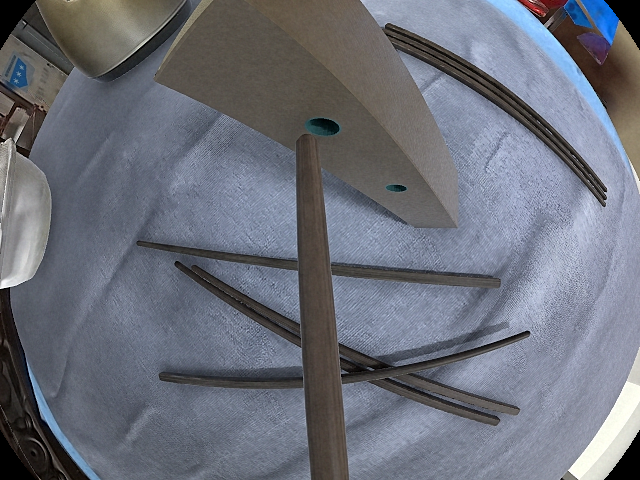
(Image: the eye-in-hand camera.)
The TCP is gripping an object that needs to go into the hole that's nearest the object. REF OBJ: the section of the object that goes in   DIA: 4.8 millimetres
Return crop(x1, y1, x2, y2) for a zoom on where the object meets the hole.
crop(190, 50, 380, 240)
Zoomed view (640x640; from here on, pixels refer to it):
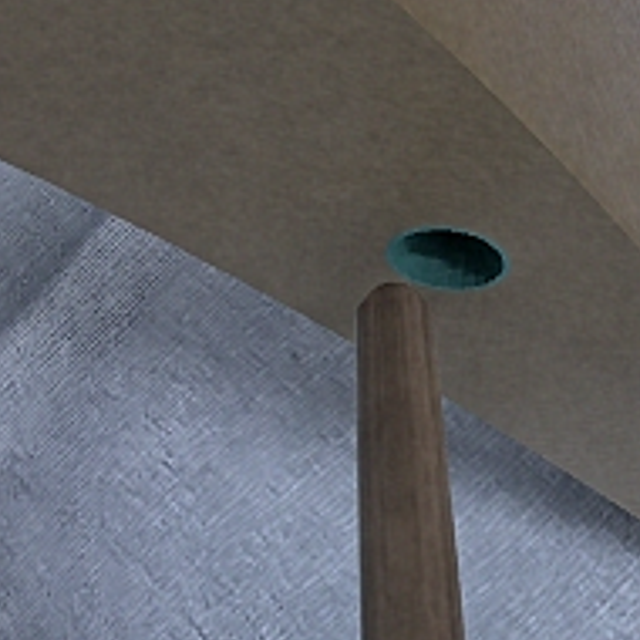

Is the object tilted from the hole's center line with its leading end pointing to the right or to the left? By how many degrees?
8° left

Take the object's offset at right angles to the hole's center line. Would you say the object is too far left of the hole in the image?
Yes
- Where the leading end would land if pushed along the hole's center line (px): (400, 251)
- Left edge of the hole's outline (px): (391, 252)

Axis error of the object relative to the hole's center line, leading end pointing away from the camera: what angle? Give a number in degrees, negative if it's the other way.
21
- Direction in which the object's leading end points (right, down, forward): [-0.07, -0.90, 0.44]
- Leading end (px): (392, 301)
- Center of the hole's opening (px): (447, 260)
